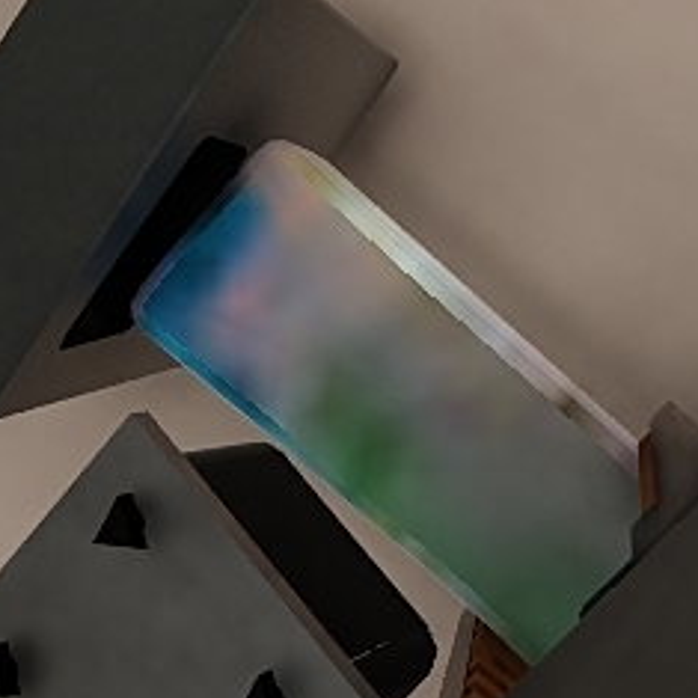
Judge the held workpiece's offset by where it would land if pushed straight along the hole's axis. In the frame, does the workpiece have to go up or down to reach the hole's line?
It has to go down in the frame.

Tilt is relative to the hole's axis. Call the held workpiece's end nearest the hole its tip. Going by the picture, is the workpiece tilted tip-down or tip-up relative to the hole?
tip-up

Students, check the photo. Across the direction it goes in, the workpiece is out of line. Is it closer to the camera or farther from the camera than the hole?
Farther

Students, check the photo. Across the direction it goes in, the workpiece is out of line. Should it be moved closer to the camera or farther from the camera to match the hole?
Closer
